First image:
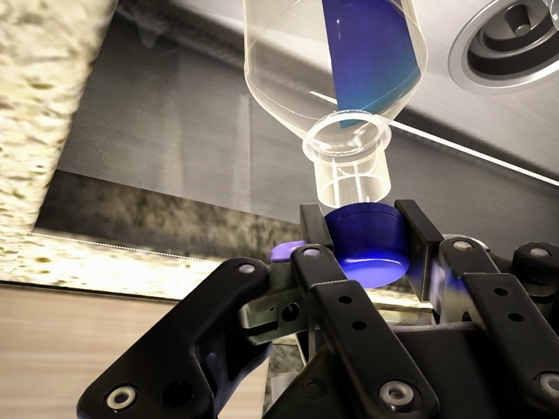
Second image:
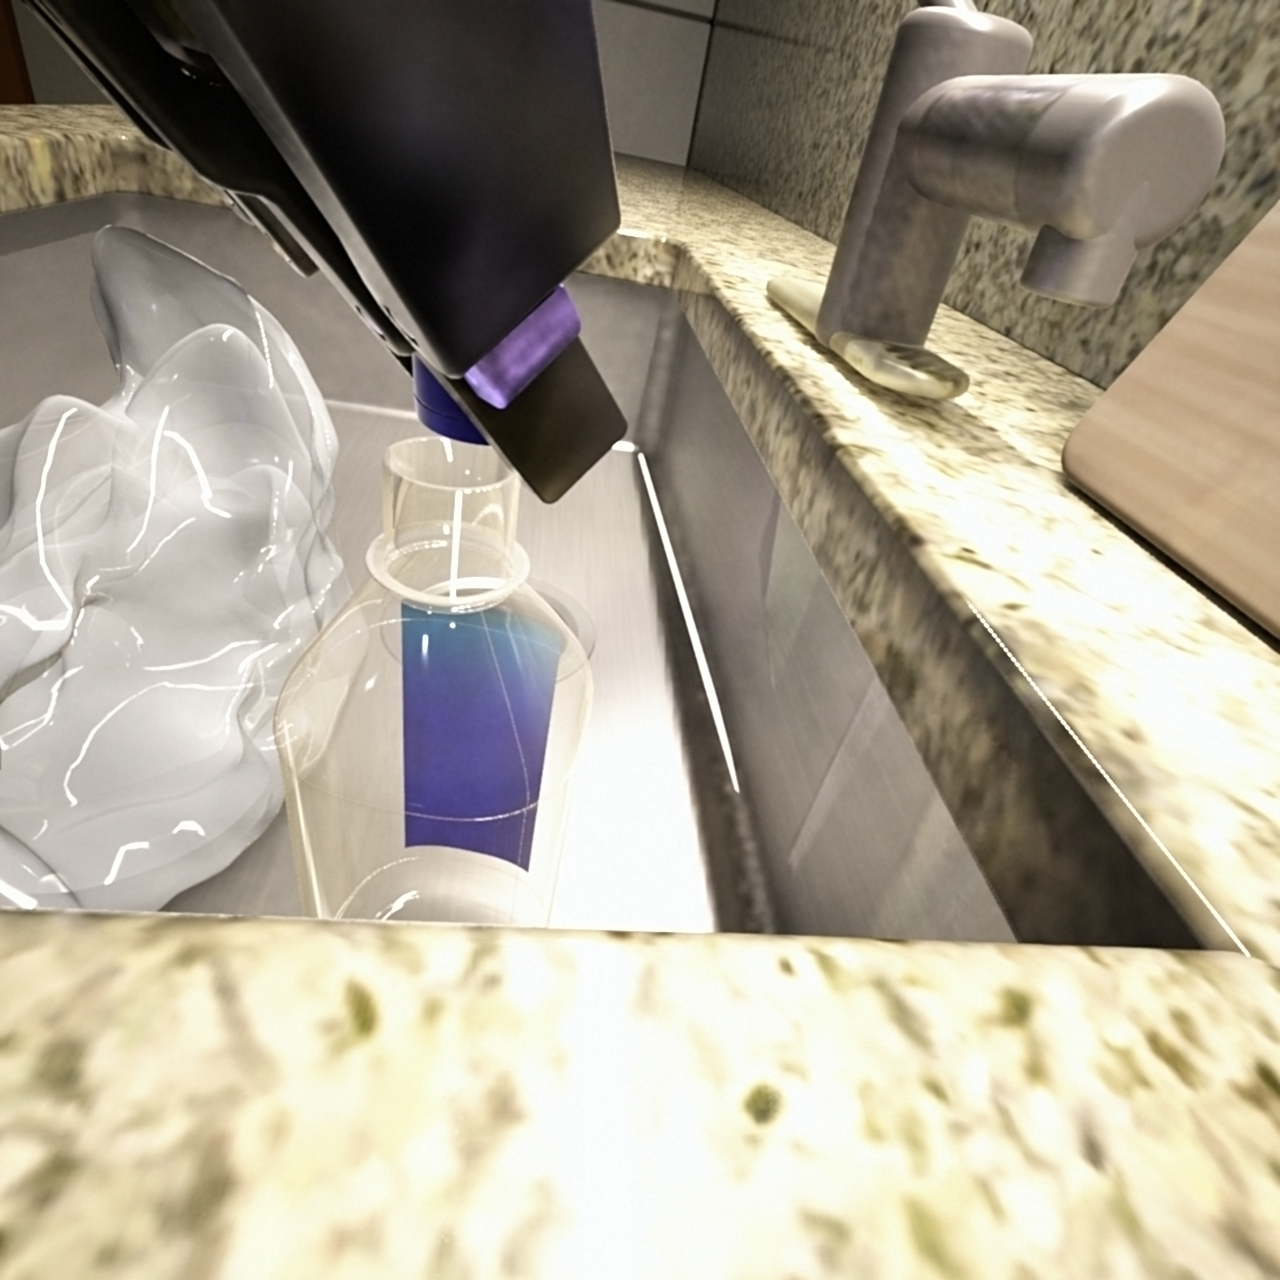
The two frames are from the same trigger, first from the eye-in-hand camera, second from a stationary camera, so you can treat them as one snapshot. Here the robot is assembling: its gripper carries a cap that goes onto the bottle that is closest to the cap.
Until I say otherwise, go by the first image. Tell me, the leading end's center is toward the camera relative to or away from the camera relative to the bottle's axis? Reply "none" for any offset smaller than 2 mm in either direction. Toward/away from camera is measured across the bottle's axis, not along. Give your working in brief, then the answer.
The first image: leading end at (359, 224), bottle at (353, 192)
The second image: leading end at (497, 413), bottle at (452, 462)
Let g be the gap along the axis, d the offset away from the first image's camera, and s the offset to the right in the first image
s ≈ 0.1 mm
In the first image it looks 11.8 mm out along the axis: 0.88 g + 0.47 d = 11.8
In the second image it looks 8.0 mm across the axis (right is positive): 0.78 d - 0.62 s = 8.0
Solving: g = 7.9 mm, d = 10.3 mm
So: away

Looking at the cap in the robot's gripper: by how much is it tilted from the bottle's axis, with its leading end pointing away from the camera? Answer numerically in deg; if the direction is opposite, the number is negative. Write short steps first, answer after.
If it were straight, the cap would be seen about 66° from end-on
It's seen about 60° from end-on
Its back end leans 66 - 60 = 6° toward the camera, so its leading end points away from the camera
So: +6

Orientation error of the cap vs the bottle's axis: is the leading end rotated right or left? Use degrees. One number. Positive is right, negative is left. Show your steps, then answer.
Leading end at (359, 224)
10 mm back along its center line: (363, 249)
If it were straight, that would be at (363, 250)
The difference has a component of 0.4 px right
At about 2.92 px/mm, that's 0.4 / 2.92 = 0.1 mm
Its back end leans asin(0.1 / 10) = 1° that way, so its leading end points left
So: -1
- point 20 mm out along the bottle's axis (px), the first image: (362, 245)
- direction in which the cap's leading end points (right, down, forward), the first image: [-0.05, -0.84, 0.54]
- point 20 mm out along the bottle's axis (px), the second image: (456, 352)
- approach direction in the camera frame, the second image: [-0.17, 0.80, 0.57]
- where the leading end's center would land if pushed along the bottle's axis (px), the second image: (495, 452)
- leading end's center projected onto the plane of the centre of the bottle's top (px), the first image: (356, 205)
